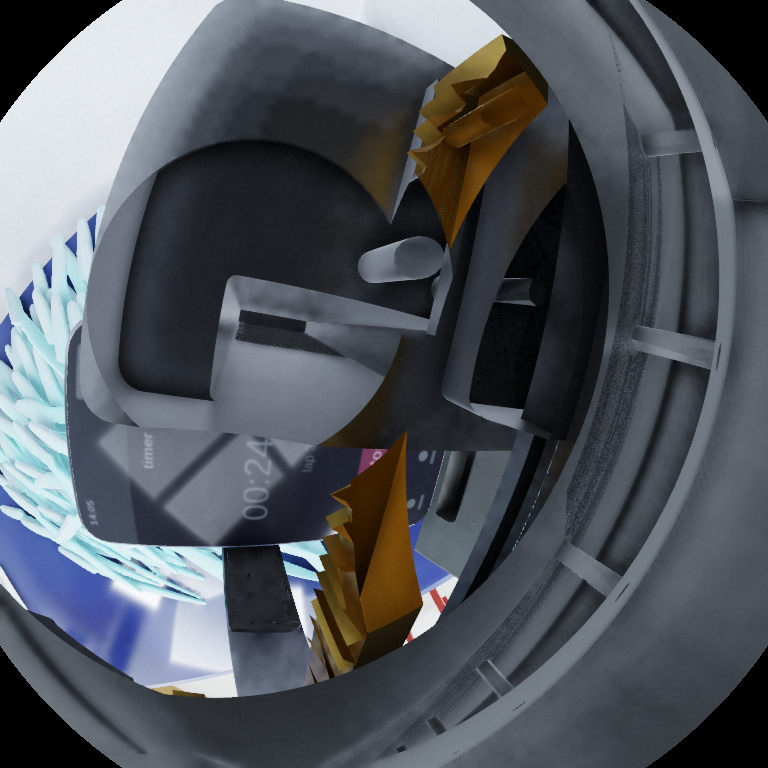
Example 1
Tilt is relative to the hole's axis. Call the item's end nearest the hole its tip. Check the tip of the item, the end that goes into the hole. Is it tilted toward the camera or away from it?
Toward the camera

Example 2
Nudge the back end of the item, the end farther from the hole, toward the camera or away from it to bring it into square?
Toward the camera

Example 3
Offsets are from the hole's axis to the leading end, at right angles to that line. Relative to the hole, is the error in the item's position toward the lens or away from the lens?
Away from the lens

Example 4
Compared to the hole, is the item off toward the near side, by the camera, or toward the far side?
Toward the far side, 3.3 mm.

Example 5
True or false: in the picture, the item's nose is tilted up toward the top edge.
False

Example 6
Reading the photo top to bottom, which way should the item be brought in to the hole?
Toward the bottom
